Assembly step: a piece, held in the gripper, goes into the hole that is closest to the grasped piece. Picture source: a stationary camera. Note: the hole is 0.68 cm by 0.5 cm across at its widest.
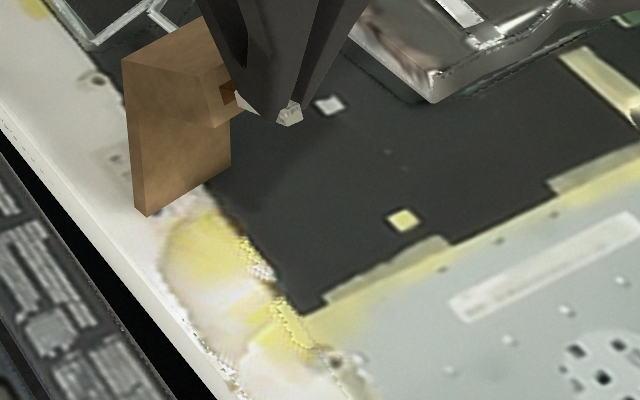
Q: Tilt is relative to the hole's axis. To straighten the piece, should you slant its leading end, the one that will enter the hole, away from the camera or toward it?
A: toward
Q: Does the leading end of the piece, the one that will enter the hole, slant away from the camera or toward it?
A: away
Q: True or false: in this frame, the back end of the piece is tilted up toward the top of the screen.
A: False
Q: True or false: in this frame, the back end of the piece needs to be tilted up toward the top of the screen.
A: True
